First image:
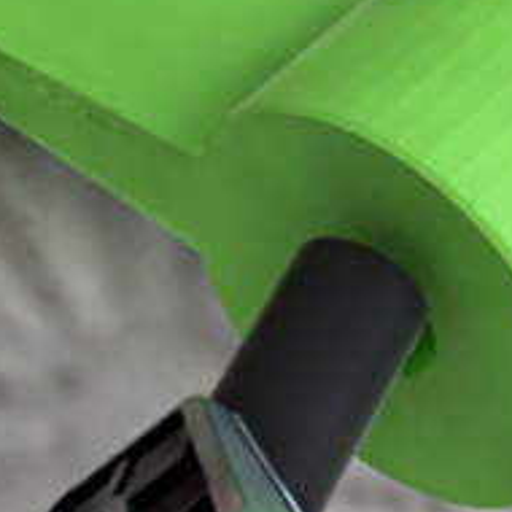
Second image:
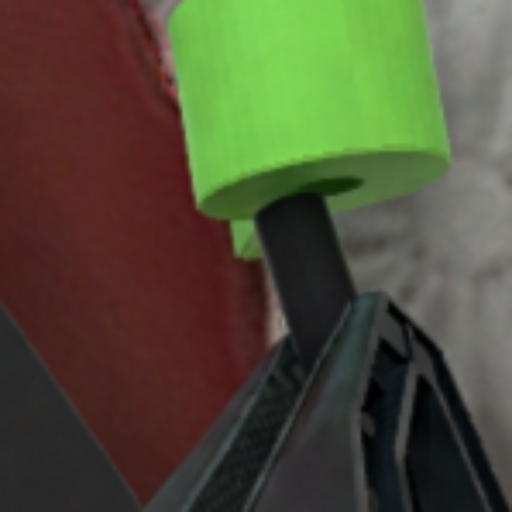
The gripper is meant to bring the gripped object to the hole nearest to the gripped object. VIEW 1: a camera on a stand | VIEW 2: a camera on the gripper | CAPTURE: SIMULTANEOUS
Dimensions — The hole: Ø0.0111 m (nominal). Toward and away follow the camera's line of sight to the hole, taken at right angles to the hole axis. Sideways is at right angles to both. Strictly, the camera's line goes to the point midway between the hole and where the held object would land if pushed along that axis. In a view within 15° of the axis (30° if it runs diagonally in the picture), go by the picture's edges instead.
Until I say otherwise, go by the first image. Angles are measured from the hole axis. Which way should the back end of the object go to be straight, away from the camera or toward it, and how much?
Away from the camera, 3 degrees.
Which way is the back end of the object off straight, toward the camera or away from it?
Toward the camera, by 3°.
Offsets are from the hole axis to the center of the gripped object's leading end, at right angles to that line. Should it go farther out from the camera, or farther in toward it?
Farther out from the camera, 5.3 mm.
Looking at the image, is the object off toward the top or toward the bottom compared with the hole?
It's off toward the top of the image.
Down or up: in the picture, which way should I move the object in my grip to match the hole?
down
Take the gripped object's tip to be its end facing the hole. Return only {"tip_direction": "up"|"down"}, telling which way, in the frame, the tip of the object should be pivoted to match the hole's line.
{"tip_direction": "down"}
